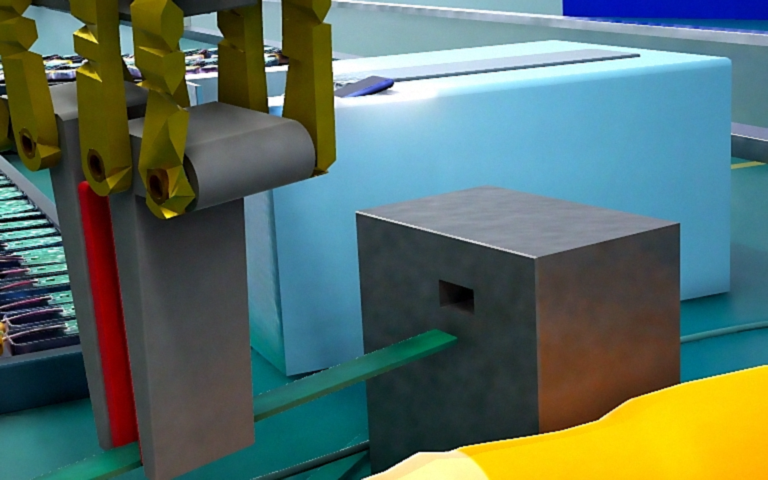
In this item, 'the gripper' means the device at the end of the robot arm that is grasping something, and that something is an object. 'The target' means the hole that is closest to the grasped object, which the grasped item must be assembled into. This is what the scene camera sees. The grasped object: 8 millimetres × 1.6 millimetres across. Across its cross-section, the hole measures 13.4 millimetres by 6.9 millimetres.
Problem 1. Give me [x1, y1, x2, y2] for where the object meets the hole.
[330, 230, 520, 420]
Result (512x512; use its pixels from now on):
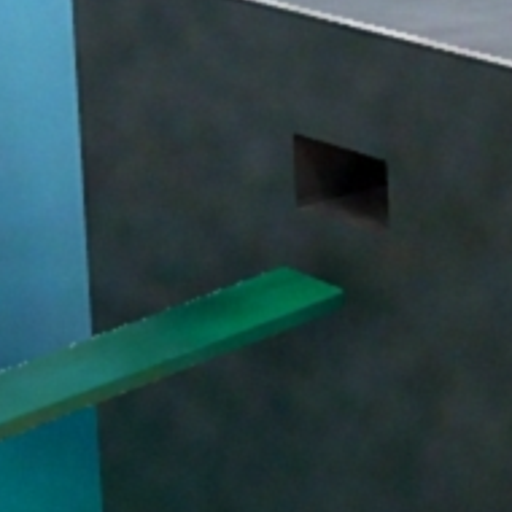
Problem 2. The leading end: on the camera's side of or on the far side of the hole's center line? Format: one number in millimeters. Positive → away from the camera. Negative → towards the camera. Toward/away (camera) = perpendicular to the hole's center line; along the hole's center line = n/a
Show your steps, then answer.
Leading end at (315, 286), hole at (340, 184)
Gap along the axis ≈ 1.9 mm
Pushed straight in, it lands at (332, 281)
Its miss has a component of 32.7 px away from the camera
Scale that way ≈ 6.6 px/mm
Offset = 32.7 / 6.6 = 5.0 mm
Answer: 5.0
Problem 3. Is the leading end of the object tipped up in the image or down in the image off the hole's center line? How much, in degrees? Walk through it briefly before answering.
Leading end at (315, 286)
30 mm back along its center line: (52, 385)
If it were straight, that would be at (31, 363)
The difference has a component of 26.5 px down in the image
At about 12.05 px/mm, that's 26.5 / 12.05 = 2.2 mm
Its rear end leans asin(2.2 / 30) = 4° that way, so its leading end points up in the image
Answer: up, 4°
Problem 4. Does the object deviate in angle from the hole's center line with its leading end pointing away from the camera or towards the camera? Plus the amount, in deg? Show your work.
If it were straight, the object would be seen about 55° from end-on
It's seen about 51° from end-on
Its rear end leans 55 - 51 = 4° towards the camera, so its leading end points away from the camera
Answer: away, 4°
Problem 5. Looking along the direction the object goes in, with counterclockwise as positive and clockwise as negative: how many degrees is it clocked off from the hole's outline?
-5°
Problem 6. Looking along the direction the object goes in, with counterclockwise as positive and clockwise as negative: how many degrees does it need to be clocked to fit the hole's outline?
5°
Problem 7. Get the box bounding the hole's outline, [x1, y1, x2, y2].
[292, 132, 389, 238]
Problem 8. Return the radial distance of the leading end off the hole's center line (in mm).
9.5 mm
